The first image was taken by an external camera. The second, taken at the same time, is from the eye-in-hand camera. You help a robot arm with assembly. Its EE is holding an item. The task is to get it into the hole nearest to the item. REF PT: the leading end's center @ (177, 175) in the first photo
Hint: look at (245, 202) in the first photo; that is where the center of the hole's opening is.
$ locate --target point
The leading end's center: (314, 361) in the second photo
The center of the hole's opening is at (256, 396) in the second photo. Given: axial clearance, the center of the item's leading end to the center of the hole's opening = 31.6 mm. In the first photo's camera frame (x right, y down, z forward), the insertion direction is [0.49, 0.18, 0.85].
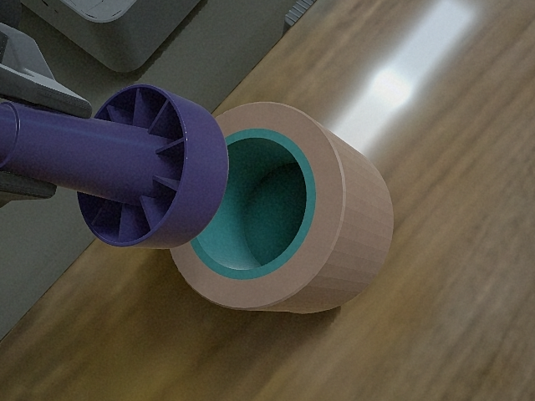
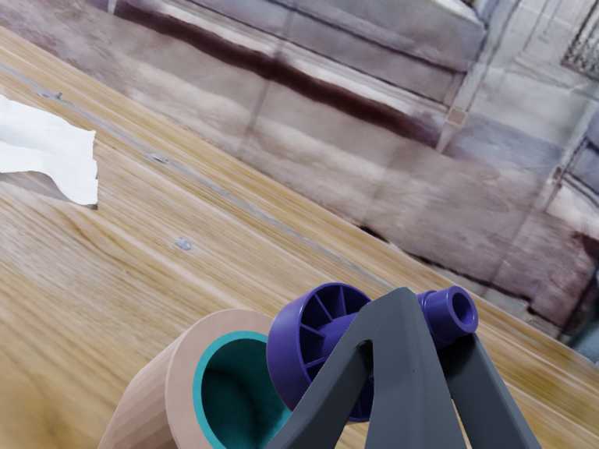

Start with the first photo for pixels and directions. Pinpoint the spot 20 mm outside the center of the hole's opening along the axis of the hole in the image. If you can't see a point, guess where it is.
(205, 188)
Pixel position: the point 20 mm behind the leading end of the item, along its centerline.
(109, 160)
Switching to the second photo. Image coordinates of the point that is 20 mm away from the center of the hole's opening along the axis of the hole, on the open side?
(292, 376)
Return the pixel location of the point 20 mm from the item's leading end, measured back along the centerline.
(364, 343)
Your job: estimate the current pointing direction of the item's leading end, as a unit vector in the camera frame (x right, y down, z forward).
[-0.62, 0.41, 0.67]
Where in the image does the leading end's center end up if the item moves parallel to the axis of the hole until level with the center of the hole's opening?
(254, 395)
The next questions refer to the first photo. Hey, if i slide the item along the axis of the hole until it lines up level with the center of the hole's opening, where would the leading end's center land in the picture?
(246, 200)
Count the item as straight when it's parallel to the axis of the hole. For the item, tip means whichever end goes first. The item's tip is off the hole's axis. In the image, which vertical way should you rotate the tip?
Down
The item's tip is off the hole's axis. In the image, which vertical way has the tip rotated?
Up
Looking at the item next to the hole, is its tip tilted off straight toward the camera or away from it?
Its tip is tilted off toward the camera.
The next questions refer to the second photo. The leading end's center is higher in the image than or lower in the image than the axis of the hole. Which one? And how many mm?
0.5 mm higher
